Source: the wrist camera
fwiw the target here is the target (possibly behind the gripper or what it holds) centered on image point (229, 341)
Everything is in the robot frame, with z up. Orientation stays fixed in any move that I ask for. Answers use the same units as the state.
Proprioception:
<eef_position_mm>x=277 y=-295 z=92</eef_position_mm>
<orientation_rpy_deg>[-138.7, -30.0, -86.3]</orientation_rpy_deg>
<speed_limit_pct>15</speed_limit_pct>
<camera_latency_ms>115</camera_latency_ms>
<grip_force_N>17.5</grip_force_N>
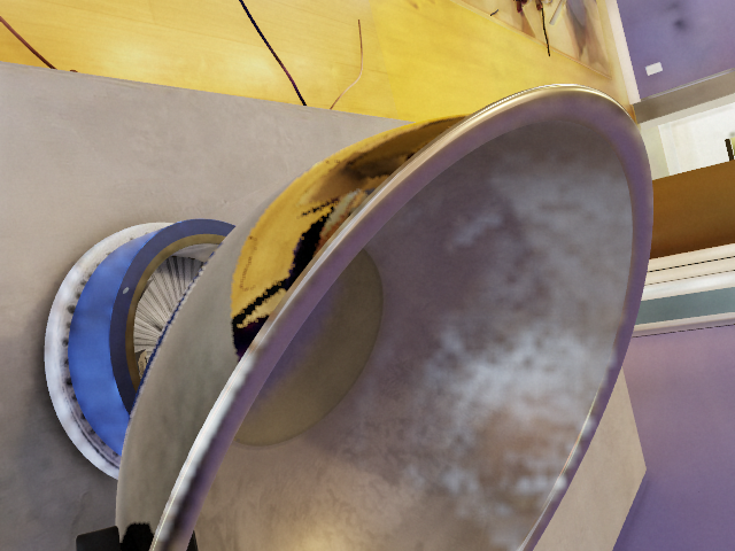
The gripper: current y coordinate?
-295 mm

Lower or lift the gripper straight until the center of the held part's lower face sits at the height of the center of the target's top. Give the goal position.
x=277 y=-295 z=62
